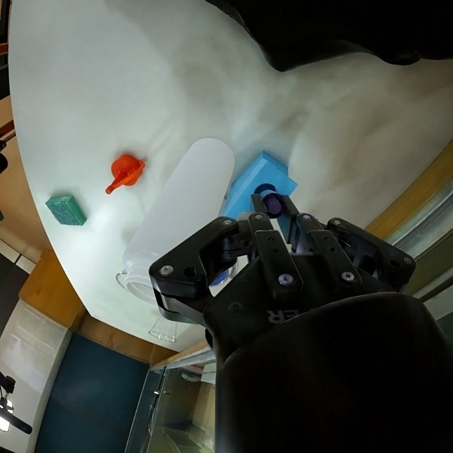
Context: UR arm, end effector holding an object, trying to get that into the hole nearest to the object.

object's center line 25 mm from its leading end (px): (274, 206)
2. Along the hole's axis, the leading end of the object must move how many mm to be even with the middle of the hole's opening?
Can't tell exactly when looking along the axis: probably 1 to 21 mm. A look from the side would help.
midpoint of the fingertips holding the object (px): (268, 205)
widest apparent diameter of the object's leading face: 20 px
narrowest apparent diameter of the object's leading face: 19 px
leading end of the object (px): (267, 199)
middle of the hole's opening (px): (266, 195)
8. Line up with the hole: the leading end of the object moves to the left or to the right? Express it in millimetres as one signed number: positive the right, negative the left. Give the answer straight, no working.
+0.1
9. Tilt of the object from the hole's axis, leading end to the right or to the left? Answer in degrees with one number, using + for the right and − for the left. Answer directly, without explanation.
-3
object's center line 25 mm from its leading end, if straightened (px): (272, 207)
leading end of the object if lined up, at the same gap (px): (268, 199)
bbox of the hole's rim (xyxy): [253, 183, 278, 208]
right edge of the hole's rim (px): (278, 196)
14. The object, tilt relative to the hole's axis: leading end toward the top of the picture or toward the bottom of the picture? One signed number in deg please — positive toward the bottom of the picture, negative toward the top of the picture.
+2
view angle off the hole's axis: 14°
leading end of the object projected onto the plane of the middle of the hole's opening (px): (266, 196)
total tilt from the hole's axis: 3°
